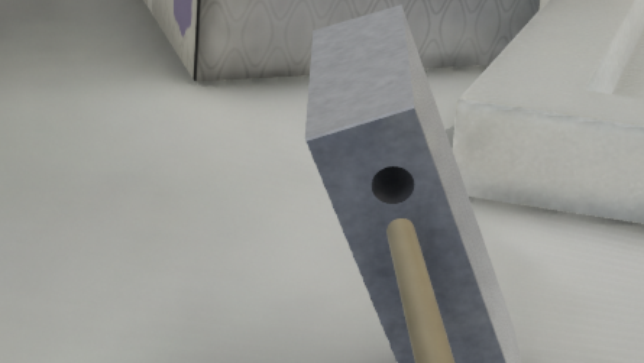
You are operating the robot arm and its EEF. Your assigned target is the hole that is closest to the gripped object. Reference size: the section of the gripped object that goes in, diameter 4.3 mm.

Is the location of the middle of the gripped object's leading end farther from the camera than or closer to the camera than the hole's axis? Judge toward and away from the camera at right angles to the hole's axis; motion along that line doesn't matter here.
farther
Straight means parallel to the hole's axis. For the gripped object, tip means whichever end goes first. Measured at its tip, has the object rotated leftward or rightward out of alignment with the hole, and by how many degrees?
Leftward, 5°
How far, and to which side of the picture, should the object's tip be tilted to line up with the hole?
5° to the right
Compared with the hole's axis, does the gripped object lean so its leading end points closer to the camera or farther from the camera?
closer
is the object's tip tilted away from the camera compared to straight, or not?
no
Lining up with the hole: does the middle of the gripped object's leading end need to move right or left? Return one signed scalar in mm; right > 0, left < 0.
0
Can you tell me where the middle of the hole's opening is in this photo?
(393, 185)
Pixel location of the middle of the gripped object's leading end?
(400, 229)
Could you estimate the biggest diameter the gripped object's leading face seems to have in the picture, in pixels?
28 px
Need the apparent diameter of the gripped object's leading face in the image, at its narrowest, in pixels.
23 px
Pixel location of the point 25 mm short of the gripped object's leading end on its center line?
(429, 341)
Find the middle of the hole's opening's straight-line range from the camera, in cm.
17.5 cm
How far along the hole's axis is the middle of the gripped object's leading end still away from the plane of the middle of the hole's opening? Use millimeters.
10 mm
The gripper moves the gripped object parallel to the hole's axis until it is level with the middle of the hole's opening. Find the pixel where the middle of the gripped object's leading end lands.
(397, 194)
